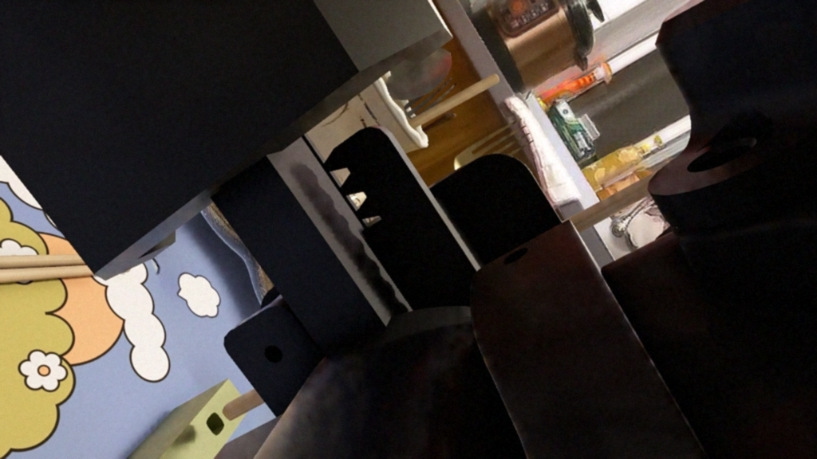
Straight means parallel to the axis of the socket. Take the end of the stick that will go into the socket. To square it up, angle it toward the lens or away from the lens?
Toward the lens
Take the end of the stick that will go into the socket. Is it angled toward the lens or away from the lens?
Away from the lens
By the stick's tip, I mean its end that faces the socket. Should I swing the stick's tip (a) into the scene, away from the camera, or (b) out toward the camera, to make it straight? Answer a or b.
b
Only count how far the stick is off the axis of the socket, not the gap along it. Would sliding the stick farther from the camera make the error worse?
No
